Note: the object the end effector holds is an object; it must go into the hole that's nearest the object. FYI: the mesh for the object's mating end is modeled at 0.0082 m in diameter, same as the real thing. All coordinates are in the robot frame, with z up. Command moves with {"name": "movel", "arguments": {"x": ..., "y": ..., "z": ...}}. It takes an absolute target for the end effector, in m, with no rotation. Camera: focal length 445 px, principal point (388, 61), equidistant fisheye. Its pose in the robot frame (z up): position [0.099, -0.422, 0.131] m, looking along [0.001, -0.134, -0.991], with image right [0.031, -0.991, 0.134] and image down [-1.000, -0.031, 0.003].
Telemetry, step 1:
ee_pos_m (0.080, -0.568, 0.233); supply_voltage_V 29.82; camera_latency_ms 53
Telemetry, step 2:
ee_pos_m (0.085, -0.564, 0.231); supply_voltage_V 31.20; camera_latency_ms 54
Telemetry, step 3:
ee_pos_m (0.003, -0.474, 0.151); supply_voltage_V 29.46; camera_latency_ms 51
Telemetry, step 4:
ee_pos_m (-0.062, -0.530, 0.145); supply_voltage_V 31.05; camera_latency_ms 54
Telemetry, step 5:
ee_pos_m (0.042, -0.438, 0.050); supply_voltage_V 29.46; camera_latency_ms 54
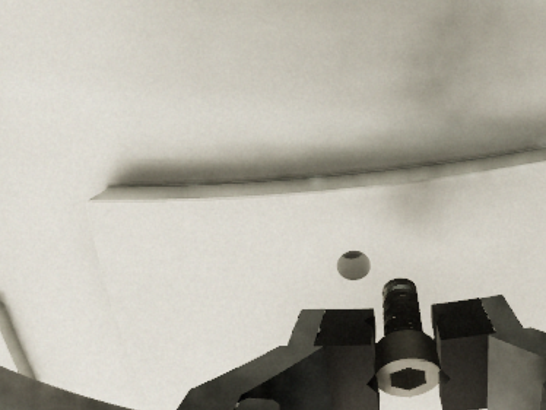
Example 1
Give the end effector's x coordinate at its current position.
0.042

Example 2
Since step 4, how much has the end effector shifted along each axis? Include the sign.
(0.104, 0.092, -0.095)

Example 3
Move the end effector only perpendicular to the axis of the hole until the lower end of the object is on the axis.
{"name": "movel", "arguments": {"x": 0.041, "y": -0.428, "z": 0.050}}
